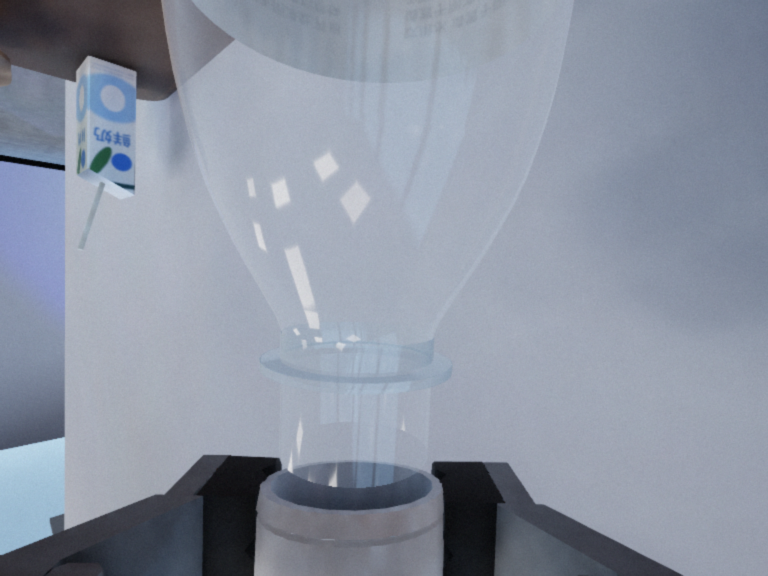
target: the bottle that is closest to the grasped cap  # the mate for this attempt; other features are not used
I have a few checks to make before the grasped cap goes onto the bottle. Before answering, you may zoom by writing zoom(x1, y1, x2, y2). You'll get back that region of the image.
zoom(170, 206, 540, 576)
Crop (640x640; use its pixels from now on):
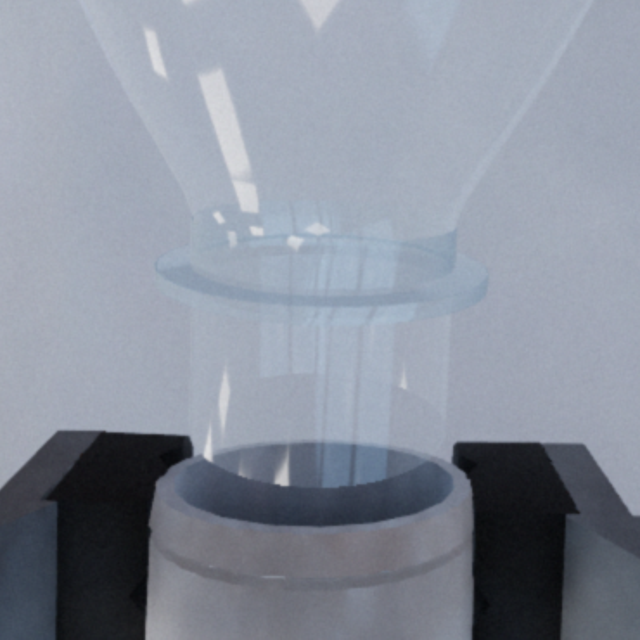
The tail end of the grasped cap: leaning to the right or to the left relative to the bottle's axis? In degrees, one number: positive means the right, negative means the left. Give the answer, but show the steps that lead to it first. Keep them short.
Leading end at (315, 476)
10 mm back along its center line: (312, 586)
If it were straight, that would be at (312, 574)
The difference has a component of 0.6 px to the right
At about 10.15 px/mm, that's 0.6 / 10.15 = 0.1 mm
Its tail end leans asin(0.1 / 10) = 1° that way, so its leading end points to the left
Final answer: 1
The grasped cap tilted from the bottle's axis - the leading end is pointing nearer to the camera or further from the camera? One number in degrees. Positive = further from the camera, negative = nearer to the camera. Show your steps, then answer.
Leading end at (315, 476)
10 mm back along its center line: (312, 586)
If it were straight, that would be at (312, 574)
The difference has a component of 14.8 px nearer to the camera
At about 6.75 px/mm, that's 14.8 / 6.75 = 2.2 mm
Its tail end leans asin(2.2 / 10) = 13° that way, so its leading end points further from the camera
Final answer: 13
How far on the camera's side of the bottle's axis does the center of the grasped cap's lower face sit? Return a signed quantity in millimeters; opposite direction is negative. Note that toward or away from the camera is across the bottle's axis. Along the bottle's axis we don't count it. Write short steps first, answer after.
Leading end at (315, 476), bottle at (323, 280)
Gap along the axis ≈ 19.1 mm
Pushed straight on, it lands at (322, 287)
Its miss has a component of 6.6 px nearer to the camera
Scale that way ≈ 2.49 px/mm
Offset = 6.6 / 2.49 = 2.7 mm
Final answer: 2.7
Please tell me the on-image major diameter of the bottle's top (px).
331 px
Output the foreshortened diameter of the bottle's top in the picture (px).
83 px
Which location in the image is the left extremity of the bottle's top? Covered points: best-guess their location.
(160, 276)
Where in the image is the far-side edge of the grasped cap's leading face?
(317, 438)
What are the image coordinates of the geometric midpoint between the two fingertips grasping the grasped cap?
(322, 492)
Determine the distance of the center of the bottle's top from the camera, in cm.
7.4 cm
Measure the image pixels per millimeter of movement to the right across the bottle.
9.8
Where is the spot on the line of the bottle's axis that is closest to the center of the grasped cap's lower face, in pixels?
(317, 463)
